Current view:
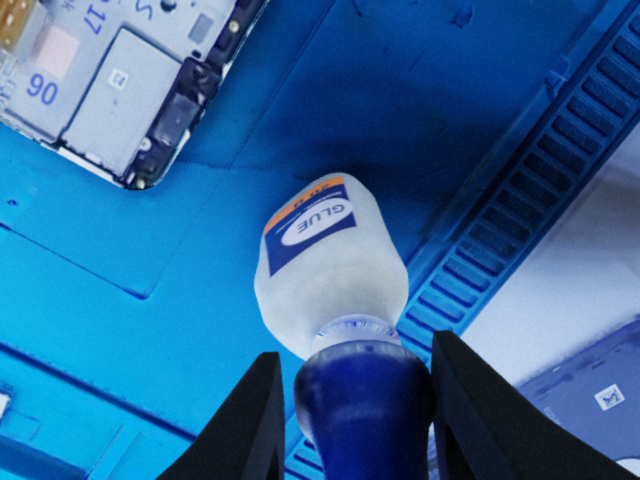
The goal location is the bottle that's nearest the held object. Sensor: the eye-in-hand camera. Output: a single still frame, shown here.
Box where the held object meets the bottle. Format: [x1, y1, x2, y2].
[180, 110, 550, 480]
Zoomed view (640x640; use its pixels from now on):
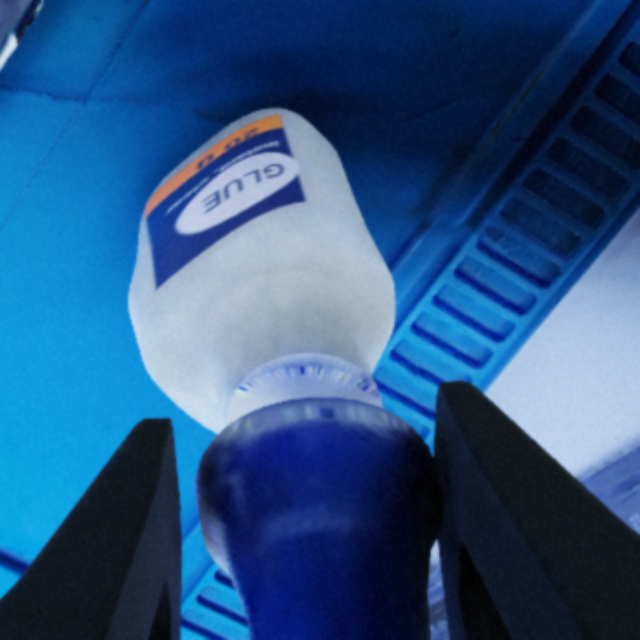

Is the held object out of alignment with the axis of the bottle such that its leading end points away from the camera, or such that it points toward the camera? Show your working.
If it were straight, the held object would be seen about 35° from end-on
It's seen about 46° from end-on
Its back end leans 46 - 35 = 11° away from the camera, so its leading end points toward the camera
Answer: toward

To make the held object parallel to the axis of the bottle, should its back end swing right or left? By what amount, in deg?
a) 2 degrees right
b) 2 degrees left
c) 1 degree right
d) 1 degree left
a

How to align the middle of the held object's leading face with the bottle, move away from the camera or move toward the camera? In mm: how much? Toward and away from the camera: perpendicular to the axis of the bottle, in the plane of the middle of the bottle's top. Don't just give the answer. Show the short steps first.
Leading end at (314, 477), bottle at (304, 418)
Gap along the axis ≈ 21.4 mm
Pushed straight on, it lands at (292, 366)
Its miss has a component of 53.6 px toward the camera
Scale that way ≈ 7.69 px/mm
Offset = 53.6 / 7.69 = 7.0 mm
Answer: away, 7.0 mm
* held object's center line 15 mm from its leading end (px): (334, 606)
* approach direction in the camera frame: [-0.06, -0.38, 0.92]
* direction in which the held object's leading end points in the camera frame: [-0.06, -0.55, 0.83]
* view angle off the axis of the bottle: 32 degrees
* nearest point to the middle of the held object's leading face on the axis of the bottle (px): (327, 536)
